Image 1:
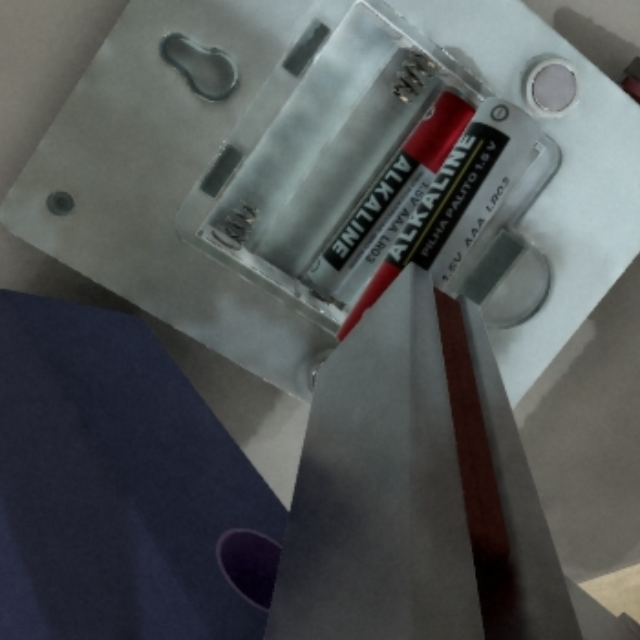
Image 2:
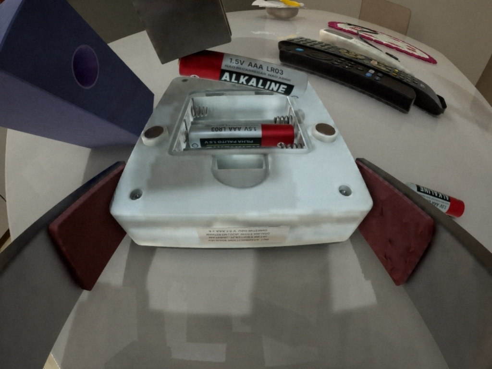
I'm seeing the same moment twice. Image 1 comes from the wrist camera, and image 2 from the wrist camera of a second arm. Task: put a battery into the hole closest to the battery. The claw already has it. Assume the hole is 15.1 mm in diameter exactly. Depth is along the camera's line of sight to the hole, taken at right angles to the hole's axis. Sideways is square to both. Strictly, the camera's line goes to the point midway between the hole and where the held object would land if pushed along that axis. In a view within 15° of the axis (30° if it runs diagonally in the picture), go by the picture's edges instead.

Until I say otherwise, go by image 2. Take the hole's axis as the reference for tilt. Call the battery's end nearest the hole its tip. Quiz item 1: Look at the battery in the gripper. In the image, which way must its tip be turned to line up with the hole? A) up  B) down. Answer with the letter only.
B

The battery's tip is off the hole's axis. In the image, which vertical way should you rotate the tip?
Down

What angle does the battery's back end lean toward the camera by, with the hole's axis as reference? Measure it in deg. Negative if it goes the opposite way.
-4

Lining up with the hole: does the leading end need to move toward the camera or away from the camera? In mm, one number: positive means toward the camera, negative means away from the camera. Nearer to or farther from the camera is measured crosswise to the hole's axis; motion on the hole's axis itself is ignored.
7

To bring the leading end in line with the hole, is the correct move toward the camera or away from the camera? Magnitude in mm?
Toward, 7 mm
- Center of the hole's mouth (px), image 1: (264, 570)
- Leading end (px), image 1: (358, 362)
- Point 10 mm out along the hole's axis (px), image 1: (302, 520)
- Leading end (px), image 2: (178, 61)
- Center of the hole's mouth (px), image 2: (86, 66)
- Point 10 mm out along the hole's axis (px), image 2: (108, 59)
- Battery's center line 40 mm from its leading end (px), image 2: (292, 83)
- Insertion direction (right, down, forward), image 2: [-1.00, 0.02, -0.03]
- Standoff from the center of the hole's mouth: 33 mm
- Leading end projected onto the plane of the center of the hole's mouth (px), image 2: (98, 76)
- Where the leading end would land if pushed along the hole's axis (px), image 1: (235, 527)

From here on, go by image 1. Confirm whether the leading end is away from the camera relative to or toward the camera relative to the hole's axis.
Away

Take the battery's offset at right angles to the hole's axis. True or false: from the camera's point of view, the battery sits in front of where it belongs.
False
